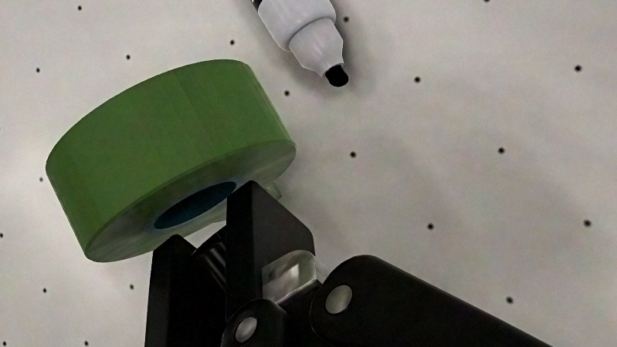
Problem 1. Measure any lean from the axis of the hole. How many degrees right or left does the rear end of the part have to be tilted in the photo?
11° left.
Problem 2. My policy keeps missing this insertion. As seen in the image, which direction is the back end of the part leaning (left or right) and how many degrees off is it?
Right, 11 degrees
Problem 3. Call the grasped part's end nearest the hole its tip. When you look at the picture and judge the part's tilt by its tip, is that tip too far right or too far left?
The tip is too far left.
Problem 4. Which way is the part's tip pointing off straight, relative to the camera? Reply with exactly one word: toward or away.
toward
